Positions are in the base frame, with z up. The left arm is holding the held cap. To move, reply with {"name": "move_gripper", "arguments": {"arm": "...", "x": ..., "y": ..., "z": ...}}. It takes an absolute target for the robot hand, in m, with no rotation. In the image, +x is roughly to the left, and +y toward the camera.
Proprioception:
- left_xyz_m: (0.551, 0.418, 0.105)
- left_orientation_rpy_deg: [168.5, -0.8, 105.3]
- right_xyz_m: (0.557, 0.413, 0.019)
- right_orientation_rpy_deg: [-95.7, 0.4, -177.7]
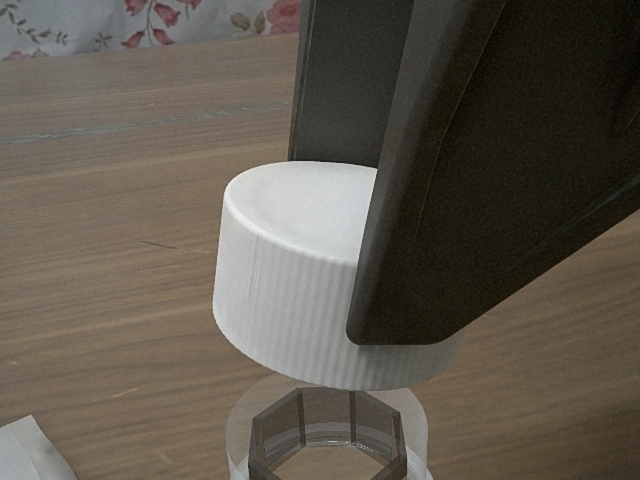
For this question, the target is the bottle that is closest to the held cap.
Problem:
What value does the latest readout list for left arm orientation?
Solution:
[168.5, -0.8, 105.3]
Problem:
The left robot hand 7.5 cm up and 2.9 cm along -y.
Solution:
{"name": "move_gripper", "arguments": {"arm": "left", "x": 0.551, "y": 0.389, "z": 0.180}}
